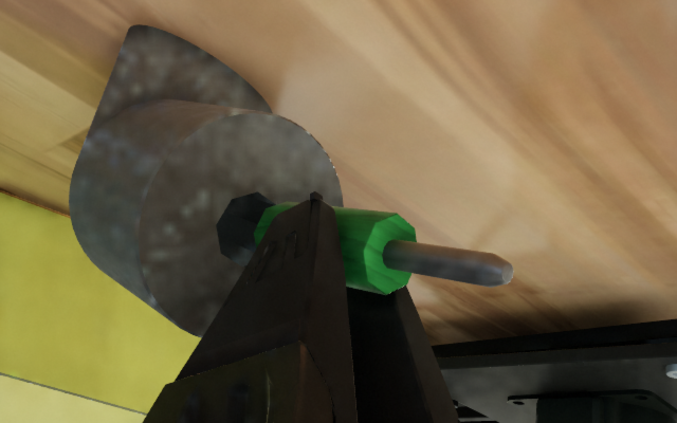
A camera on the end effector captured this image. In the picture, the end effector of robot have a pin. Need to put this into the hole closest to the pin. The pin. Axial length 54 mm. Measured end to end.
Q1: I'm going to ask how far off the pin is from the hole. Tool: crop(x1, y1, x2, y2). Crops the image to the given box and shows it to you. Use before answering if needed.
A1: crop(230, 133, 520, 423)
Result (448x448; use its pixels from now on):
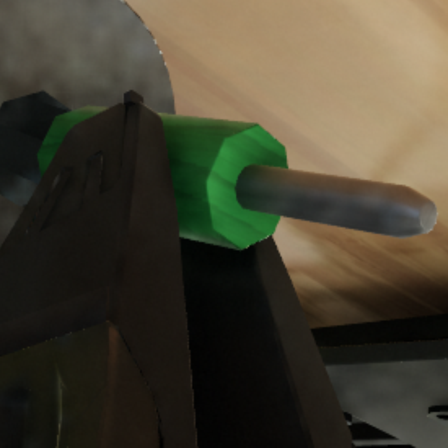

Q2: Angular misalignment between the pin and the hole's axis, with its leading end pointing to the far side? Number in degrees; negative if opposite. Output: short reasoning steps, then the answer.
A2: If it were straight, the pin would be seen about 34° from end-on
It's seen about 39° from end-on
Its rear end leans 39 - 34 = 5° to the far side, so its leading end points to the near side
=> -5

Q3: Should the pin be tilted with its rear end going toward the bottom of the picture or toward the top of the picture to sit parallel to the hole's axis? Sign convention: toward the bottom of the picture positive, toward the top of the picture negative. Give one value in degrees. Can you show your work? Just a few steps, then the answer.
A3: Leading end at (79, 159)
50 mm back along its center line: (395, 210)
If it were straight, that would be at (353, 265)
The difference has a component of 67.8 px toward the top of the picture
At about 10.43 px/mm, that's 67.8 / 10.43 = 6.5 mm
Its rear end leans asin(6.5 / 50) = 7° that way, so its leading end points toward the bottom of the picture
=> 7

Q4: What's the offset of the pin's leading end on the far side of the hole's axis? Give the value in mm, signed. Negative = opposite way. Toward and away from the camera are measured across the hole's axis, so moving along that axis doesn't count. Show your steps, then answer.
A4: Leading end at (79, 159), hole at (31, 148)
Gap along the axis ≈ 6.2 mm
Pushed straight in, it lands at (55, 149)
Its miss has a component of 22.1 px to the far side
Scale that way ≈ 6.41 px/mm
Offset = 22.1 / 6.41 = 3.4 mm
=> 3.4
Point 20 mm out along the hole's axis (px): (114, 181)
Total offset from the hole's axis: 3.6 mm
